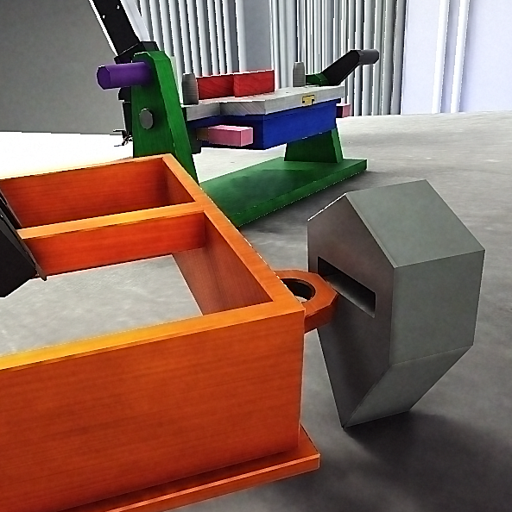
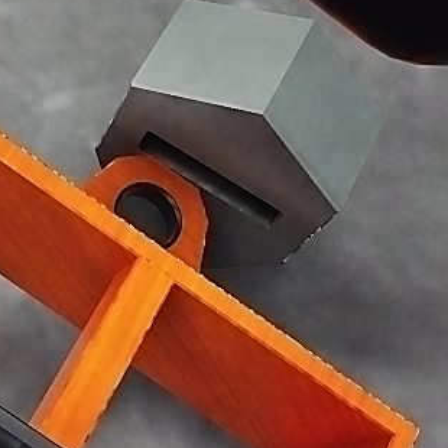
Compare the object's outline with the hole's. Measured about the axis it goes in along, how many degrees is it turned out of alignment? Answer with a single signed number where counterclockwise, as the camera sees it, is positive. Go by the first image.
-7 degrees
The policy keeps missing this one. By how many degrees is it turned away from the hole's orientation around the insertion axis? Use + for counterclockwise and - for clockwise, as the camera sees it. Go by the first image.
-7°
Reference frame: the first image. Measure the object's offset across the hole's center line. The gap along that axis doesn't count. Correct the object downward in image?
No
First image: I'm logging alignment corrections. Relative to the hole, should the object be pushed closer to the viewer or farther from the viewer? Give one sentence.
It should be pushed closer to the viewer.
